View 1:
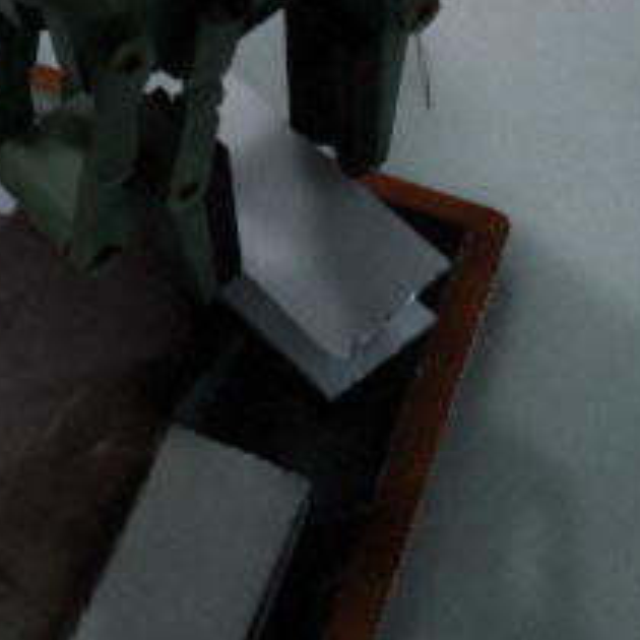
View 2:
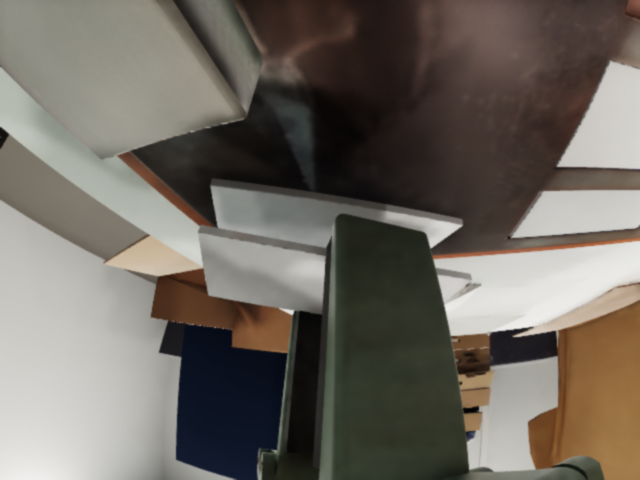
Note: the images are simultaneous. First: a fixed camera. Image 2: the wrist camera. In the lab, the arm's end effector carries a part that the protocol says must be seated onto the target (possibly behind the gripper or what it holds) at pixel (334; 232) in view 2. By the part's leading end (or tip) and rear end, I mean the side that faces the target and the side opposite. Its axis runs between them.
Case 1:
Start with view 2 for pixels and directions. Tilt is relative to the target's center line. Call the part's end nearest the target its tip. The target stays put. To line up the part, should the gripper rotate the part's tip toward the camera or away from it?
Rotate the tip 13° toward the camera.
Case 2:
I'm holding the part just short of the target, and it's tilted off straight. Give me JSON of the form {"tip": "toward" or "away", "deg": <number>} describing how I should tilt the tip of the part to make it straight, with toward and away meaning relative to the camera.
{"tip": "toward", "deg": 13}
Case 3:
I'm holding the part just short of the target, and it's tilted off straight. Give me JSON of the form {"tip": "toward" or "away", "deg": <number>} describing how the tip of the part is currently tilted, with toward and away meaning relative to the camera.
{"tip": "away", "deg": 13}
